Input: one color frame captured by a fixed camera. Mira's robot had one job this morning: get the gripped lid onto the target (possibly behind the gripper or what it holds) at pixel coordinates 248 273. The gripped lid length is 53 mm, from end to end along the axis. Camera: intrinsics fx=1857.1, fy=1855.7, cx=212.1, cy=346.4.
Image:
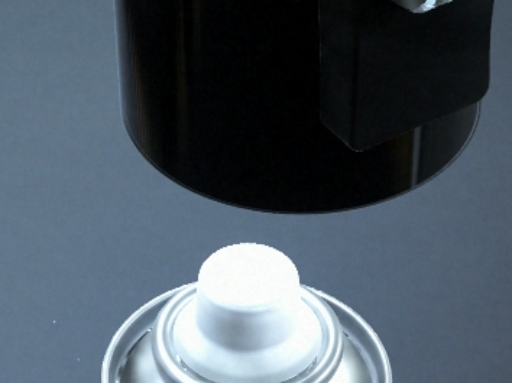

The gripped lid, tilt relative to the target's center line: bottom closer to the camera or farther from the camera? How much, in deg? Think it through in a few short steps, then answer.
Bottom at (299, 95)
10 mm back along its center line: (300, 39)
If it were straight, that would be at (302, 38)
The difference has a component of 0.9 px closer to the camera
At about 4.11 px/mm, that's 0.9 / 4.11 = 0.2 mm
Its top leans asin(0.2 / 10) = 1° that way, so its bottom points farther from the camera
Answer: 1° farther
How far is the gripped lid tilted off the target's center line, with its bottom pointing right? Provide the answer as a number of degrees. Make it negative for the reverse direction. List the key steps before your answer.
Bottom at (299, 95)
10 mm back along its center line: (300, 39)
If it were straight, that would be at (302, 38)
The difference has a component of 1.8 px left
At about 7.03 px/mm, that's 1.8 / 7.03 = 0.3 mm
Its top leans asin(0.3 / 10) = 2° that way, so its bottom points right
Answer: 2
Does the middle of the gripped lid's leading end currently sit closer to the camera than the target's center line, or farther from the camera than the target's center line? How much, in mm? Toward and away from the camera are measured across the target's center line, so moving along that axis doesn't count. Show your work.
Bottom at (299, 95), target at (248, 273)
Gap along the axis ≈ 40.5 mm
Pushed straight on, it lands at (291, 297)
Its miss has a component of 22.0 px closer to the camera
Scale that way ≈ 4.18 px/mm
Offset = 22.0 / 4.18 = 5.3 mm
Answer: 5.3 mm closer
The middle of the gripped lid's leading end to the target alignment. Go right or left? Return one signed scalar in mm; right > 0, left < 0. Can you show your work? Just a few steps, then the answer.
Bottom at (299, 95), target at (248, 273)
Gap along the axis ≈ 40.5 mm
Pushed straight on, it lands at (291, 297)
Its miss has a component of 43.2 px right
Scale that way ≈ 6.15 px/mm
Offset = 43.2 / 6.15 = 7.0 mm
Answer: -7.0
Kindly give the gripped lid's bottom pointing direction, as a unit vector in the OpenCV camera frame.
[0.02, 0.70, 0.72]
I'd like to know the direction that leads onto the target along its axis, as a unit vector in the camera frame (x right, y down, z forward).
[0.00, 0.71, 0.70]
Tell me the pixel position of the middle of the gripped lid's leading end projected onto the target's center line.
(252, 72)
